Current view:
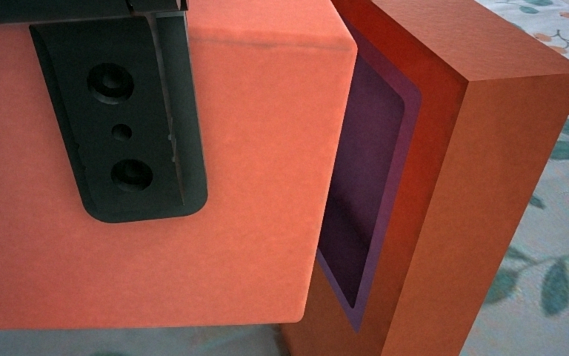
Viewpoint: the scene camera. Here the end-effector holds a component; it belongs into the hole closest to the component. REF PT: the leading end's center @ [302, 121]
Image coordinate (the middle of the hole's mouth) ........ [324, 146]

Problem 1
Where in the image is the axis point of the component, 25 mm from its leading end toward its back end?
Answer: [201, 117]

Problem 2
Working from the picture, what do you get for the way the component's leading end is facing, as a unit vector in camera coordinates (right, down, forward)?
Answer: [0.99, 0.02, 0.17]

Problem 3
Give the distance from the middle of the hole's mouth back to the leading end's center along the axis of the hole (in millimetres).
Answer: 19

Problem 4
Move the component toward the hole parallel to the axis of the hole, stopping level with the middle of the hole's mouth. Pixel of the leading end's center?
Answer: [371, 114]

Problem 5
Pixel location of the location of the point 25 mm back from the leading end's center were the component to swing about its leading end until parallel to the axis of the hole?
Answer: [203, 130]

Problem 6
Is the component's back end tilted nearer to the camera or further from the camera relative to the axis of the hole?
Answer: further

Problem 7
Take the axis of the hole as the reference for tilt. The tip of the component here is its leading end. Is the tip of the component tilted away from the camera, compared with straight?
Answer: No

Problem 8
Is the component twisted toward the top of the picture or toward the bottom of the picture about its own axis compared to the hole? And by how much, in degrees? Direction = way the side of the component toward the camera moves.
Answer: 1.5° up

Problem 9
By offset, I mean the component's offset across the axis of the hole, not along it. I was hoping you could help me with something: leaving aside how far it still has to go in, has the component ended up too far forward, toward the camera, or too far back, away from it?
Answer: forward

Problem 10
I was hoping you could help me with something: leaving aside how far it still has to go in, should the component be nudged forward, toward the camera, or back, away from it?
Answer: back

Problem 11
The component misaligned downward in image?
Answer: No

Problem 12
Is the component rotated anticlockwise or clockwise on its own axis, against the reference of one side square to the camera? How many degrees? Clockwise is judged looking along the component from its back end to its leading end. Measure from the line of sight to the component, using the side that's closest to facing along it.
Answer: 29.3° clockwise

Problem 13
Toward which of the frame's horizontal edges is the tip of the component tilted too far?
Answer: Toward the bottom edge

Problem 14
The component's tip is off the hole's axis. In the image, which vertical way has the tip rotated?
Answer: Down

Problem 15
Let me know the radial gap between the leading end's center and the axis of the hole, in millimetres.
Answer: 35
